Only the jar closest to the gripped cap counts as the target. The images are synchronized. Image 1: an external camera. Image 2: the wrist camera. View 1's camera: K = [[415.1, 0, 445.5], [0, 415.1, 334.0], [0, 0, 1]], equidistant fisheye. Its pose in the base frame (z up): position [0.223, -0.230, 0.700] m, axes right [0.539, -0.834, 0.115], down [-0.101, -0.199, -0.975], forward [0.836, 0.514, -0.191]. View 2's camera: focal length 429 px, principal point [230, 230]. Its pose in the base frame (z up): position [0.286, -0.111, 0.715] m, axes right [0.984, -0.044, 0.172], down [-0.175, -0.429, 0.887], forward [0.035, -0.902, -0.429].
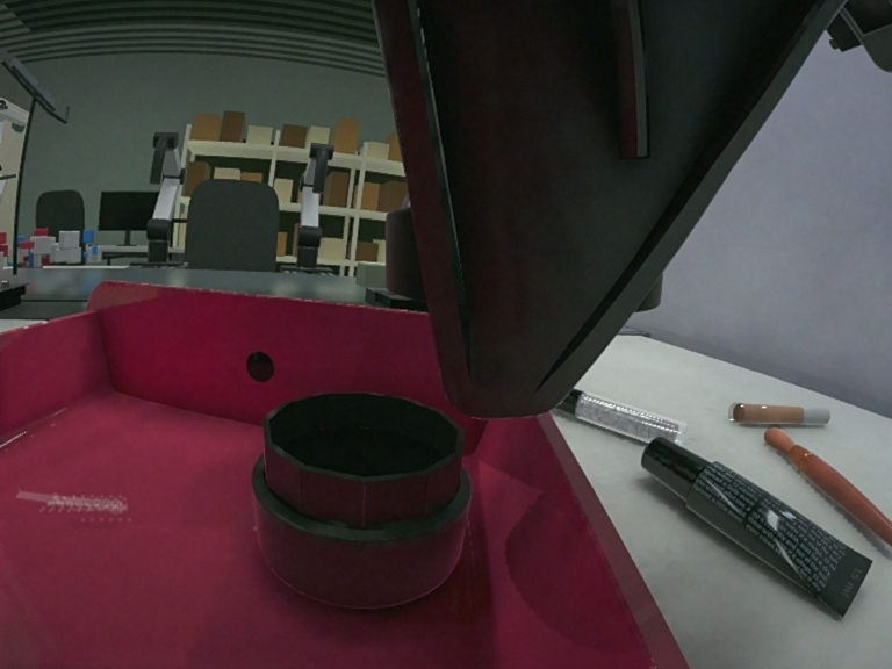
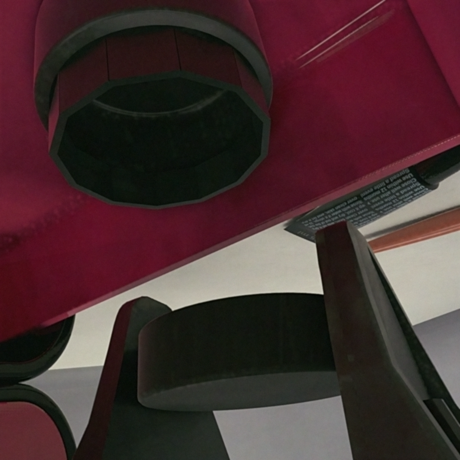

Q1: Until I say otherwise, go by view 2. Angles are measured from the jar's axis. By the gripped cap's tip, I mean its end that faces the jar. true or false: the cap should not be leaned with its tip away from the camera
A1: true
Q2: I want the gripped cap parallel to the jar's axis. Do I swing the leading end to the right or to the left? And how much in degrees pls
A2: Left, 5°
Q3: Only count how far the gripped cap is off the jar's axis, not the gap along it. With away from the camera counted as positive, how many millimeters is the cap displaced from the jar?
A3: 24.5 mm
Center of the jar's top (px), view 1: [363, 426]
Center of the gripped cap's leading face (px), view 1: [523, 290]
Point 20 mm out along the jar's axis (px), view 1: [370, 328]
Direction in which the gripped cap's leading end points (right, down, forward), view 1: [-0.02, 0.97, 0.24]
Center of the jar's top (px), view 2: [165, 154]
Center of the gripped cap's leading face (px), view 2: [252, 330]
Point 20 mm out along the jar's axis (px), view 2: [178, 249]
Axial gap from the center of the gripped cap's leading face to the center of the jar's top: 30.7 mm
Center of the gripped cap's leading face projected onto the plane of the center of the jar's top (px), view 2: [227, 206]
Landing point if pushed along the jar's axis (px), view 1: [497, 450]
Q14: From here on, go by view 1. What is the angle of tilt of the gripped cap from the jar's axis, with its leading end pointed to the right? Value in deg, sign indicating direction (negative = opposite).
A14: 5
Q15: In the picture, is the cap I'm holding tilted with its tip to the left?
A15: No
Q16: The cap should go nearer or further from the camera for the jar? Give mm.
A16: Further, 4.0 mm.
